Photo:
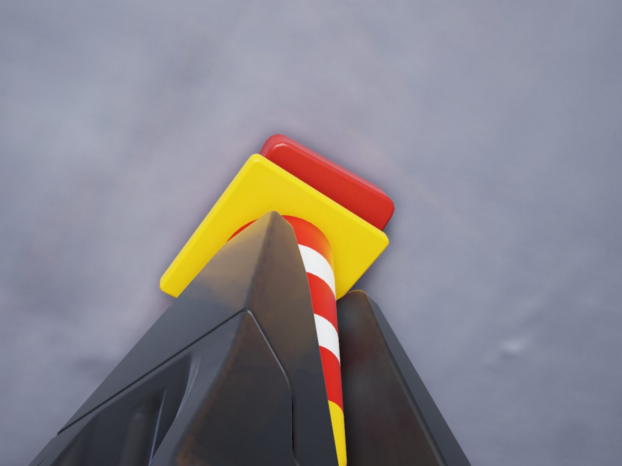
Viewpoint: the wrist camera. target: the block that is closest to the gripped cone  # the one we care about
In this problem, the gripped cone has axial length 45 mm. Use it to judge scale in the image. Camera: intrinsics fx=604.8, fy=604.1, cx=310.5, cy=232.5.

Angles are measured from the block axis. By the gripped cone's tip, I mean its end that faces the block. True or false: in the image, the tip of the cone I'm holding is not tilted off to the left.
True
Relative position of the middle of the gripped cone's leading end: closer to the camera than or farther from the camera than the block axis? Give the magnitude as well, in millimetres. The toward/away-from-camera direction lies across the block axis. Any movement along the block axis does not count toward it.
closer, 6 mm
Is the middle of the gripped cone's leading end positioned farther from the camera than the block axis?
no
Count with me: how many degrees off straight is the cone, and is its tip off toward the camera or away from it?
7 degrees, toward the camera.
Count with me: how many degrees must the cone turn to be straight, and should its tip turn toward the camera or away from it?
7 degrees, away from the camera.
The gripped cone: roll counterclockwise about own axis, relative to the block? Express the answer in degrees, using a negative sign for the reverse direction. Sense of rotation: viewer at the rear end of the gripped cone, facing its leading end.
-6
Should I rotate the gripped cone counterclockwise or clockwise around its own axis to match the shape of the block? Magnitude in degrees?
counterclockwise, 6°
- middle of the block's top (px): (278, 274)
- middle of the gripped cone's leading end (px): (274, 257)
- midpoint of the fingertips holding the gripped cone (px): (291, 271)
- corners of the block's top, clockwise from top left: (273, 137), (399, 203), (282, 389), (160, 343)
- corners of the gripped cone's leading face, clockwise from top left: (254, 149), (388, 234), (291, 345), (157, 281)
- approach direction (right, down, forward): [-0.17, -0.37, 0.91]
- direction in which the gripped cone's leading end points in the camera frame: [-0.17, -0.49, 0.85]
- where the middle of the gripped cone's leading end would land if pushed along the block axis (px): (271, 246)
